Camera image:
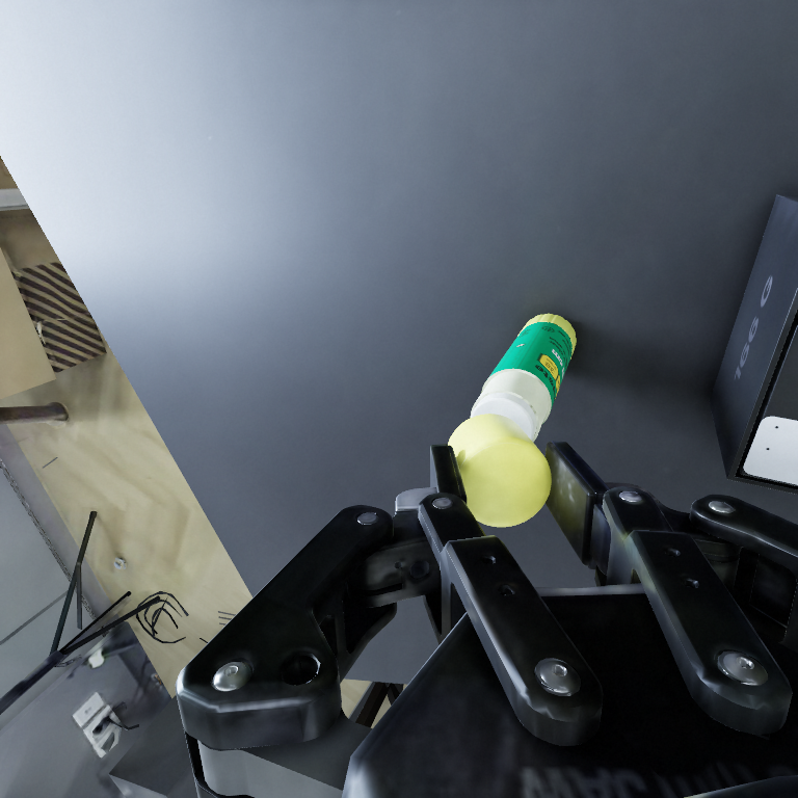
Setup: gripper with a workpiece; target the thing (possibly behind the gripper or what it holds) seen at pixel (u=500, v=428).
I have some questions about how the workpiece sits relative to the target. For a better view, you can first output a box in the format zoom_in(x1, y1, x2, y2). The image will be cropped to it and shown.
zoom_in(400, 370, 550, 520)
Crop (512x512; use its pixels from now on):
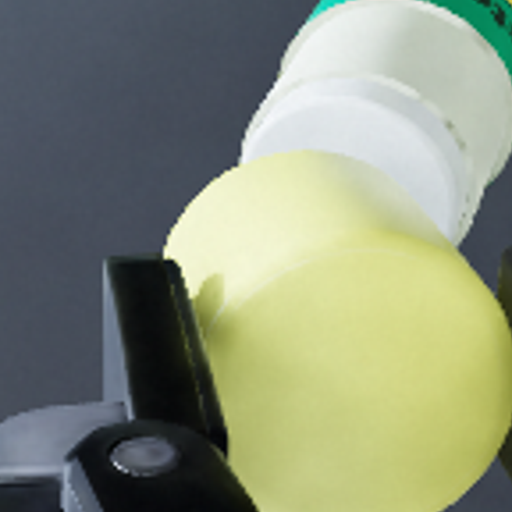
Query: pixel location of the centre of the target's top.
[345, 199]
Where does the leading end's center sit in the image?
[300, 287]
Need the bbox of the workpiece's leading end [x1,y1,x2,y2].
[158, 149, 443, 419]
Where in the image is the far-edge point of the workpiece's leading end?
[251, 413]
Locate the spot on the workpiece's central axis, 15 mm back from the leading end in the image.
[327, 337]
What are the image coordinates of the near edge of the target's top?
[392, 110]
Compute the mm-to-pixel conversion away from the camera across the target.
7.7
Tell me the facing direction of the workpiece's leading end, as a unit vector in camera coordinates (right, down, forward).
[-0.01, -0.23, 0.97]
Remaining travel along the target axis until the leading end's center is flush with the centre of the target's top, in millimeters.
11.6 mm
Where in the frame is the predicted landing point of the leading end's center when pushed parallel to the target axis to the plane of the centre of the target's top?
[327, 236]
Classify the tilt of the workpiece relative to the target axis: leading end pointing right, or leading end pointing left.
Left
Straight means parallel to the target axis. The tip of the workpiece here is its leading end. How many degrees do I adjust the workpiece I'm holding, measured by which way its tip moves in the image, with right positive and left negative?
17.9°
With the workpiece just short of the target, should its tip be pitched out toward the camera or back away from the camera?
Out toward the camera
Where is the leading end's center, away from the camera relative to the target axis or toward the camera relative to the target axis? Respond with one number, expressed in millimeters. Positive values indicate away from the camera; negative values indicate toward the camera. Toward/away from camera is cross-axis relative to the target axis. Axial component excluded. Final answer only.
5.5
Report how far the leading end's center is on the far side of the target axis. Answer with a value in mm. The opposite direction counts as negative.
5.5
